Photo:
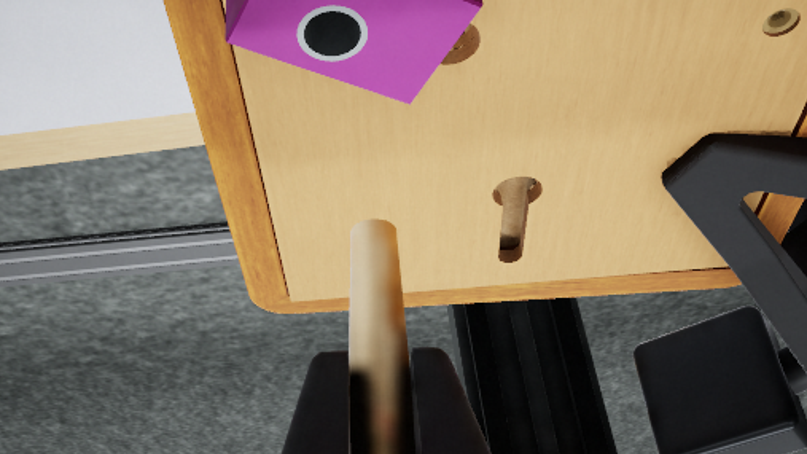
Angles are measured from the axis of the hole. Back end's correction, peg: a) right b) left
a

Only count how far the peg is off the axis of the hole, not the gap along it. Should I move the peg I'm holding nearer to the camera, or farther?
I should move it nearer.

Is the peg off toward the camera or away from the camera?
away from the camera

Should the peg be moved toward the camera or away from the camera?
toward the camera

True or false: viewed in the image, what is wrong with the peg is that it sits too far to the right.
True

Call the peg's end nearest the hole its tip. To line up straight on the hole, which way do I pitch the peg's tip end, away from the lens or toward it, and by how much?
Away from the lens, 2.8°

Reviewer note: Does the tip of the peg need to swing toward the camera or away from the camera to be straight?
The tip needs to swing 2.8° away from the camera.

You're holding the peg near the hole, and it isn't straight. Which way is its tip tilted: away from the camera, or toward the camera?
toward
